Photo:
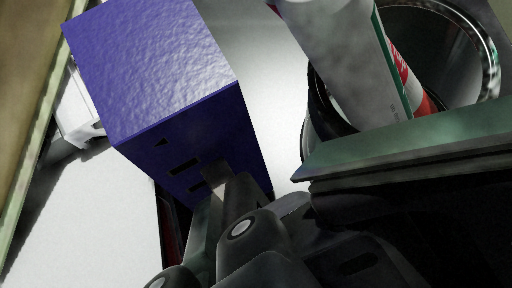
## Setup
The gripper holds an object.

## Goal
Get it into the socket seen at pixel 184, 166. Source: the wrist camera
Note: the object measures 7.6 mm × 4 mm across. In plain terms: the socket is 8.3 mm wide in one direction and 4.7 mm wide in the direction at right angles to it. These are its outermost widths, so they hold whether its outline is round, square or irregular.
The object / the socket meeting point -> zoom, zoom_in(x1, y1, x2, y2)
zoom_in(140, 100, 270, 230)
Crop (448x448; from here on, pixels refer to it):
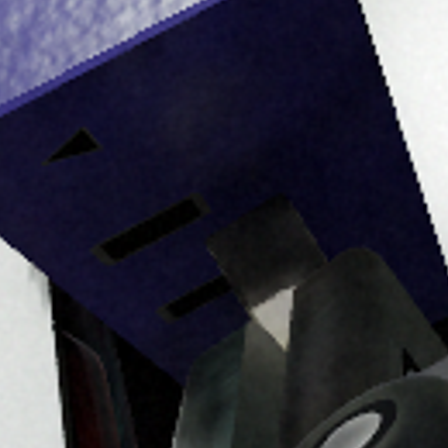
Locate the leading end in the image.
(245, 217)
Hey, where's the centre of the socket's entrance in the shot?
(152, 230)
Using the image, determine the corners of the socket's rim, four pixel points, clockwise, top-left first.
(98, 246), (190, 197), (203, 214), (115, 261)
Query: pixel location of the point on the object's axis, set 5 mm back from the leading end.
(277, 269)
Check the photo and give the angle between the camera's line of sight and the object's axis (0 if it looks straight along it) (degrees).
77°
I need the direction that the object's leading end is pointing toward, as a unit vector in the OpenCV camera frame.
[-0.53, -0.82, 0.20]
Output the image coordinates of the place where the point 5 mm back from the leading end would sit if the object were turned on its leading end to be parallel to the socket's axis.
(272, 269)
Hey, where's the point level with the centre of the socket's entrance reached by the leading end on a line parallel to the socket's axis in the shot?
(228, 185)
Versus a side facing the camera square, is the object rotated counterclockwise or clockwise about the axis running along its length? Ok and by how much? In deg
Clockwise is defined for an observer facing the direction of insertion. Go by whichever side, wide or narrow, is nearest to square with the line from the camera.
Counterclockwise, 4°
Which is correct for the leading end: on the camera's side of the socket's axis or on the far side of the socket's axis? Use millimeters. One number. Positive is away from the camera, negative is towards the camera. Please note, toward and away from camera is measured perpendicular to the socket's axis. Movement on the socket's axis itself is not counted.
-1.4
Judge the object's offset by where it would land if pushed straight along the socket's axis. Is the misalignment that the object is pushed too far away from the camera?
No
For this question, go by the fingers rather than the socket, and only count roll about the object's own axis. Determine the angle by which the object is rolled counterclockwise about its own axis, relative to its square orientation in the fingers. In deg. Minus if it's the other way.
-9
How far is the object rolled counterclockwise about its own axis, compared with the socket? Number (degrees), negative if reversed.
+2
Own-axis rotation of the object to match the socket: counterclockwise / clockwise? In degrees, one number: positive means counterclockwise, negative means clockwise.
-2
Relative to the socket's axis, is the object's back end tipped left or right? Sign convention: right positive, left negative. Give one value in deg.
+5
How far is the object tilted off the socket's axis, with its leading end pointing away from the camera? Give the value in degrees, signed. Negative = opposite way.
-8
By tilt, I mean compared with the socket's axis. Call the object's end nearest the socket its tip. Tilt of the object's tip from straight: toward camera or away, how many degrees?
Toward, 8°
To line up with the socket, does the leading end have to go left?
Yes
